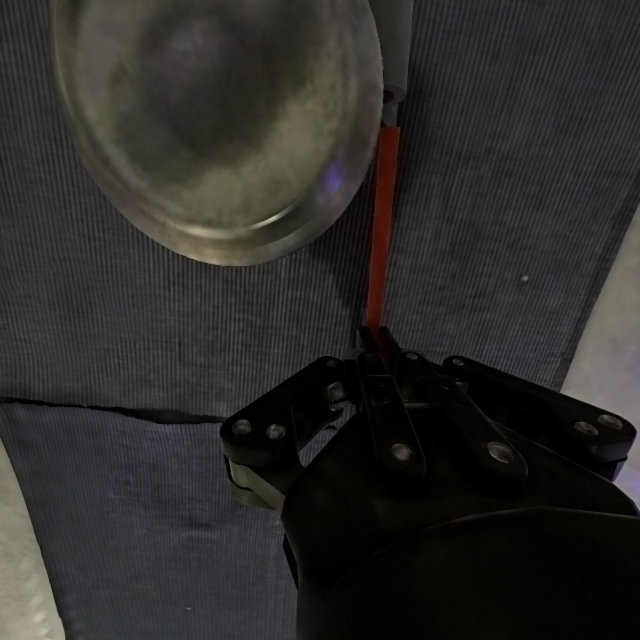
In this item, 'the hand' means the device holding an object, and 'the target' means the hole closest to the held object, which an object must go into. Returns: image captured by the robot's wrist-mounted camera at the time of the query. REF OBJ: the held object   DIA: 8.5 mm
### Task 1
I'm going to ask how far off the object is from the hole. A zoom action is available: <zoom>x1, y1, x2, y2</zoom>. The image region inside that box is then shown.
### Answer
<zoom>320, 70, 470, 220</zoom>
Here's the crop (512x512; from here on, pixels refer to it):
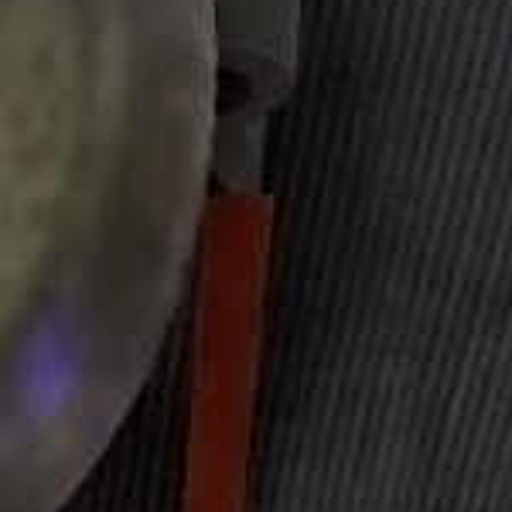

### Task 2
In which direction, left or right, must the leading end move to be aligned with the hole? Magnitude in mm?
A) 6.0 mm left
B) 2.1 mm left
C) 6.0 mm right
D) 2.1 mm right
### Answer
A

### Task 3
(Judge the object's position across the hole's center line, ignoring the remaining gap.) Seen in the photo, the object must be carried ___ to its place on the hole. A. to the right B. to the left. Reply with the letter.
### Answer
B

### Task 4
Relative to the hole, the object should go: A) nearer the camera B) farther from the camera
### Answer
A

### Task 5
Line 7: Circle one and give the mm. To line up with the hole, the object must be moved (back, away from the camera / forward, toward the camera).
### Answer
Forward, toward the camera, 1.9 mm

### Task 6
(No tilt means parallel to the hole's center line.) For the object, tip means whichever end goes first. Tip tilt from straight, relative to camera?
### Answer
6° toward the camera.

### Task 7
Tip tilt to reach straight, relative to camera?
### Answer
6° away from the camera.

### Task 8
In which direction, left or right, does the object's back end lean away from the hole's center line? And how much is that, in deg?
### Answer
1 degree left
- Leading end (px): [239, 200]
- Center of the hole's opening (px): [199, 95]
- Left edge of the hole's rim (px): [144, 100]
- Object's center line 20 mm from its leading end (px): [225, 369]
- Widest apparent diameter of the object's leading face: 65 px
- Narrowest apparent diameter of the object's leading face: 15 px
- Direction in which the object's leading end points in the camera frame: [0.00, -0.91, -0.41]
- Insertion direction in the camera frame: [0.00, -0.95, -0.31]
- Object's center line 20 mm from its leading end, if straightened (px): [229, 367]
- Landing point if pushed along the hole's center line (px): [246, 97]
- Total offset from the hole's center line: 6.3 mm
